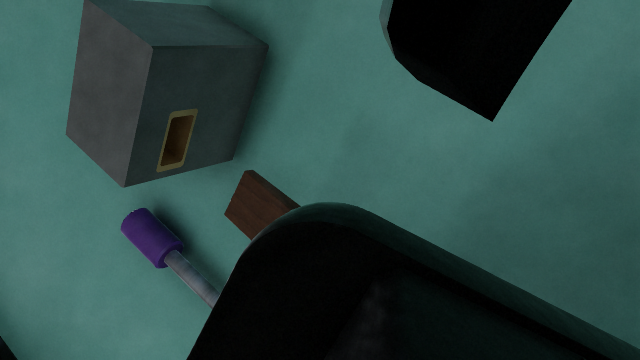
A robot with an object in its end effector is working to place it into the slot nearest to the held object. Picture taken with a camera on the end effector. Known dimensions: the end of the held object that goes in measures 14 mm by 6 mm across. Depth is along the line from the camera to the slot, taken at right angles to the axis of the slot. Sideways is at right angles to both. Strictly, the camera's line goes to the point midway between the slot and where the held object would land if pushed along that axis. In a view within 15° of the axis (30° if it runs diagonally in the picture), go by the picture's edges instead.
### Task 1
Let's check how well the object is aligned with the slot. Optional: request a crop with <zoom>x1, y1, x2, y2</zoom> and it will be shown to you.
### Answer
<zoom>90, 60, 300, 270</zoom>
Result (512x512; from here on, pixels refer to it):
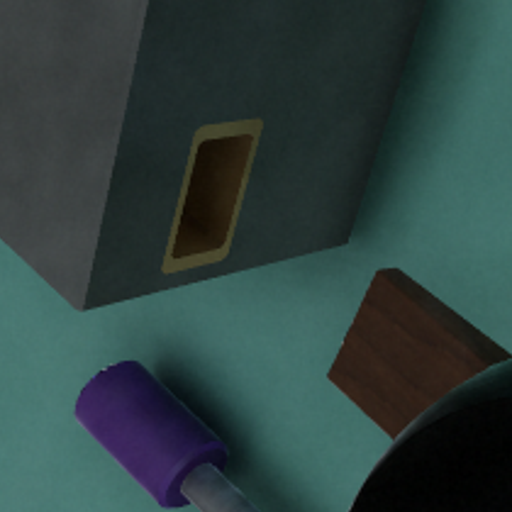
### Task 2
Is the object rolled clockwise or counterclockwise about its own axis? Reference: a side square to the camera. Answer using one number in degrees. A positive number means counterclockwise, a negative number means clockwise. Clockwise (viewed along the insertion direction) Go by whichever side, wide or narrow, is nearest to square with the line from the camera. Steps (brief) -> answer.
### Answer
Across its leading end, its midline runs from [334, 375] to [386, 265]
Square to the camera, that would run from [314, 373] to [403, 270]
So it's rolled about 30° counterclockwise
Final answer: 30
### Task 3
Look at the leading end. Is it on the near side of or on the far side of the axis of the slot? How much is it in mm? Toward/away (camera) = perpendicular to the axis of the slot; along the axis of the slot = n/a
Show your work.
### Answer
Leading end at [359, 321], slot at [212, 196]
Gap along the axis ≈ 27.3 mm
Pushed straight in, it lands at [195, 186]
Its miss has a component of 19.5 px to the near side
Scale that way ≈ 5.65 px/mm
Offset = 19.5 / 5.65 = 3.5 mm
Final answer: Near side, 3.5 mm
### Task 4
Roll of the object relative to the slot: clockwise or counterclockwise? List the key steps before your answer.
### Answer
Across its leading end, its midline runs from [334, 375] to [386, 265]
Matched to the slot, that would run from [340, 373] to [379, 267]
So it's rolled about 9° clockwise
Final answer: Clockwise
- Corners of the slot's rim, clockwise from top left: [199, 141], [254, 133], [223, 247], [170, 260]
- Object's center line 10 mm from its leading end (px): [426, 377]
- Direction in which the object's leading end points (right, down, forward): [-0.74, -0.56, 0.38]
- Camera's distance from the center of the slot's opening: 15.2 cm
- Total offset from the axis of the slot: 3.5 mm
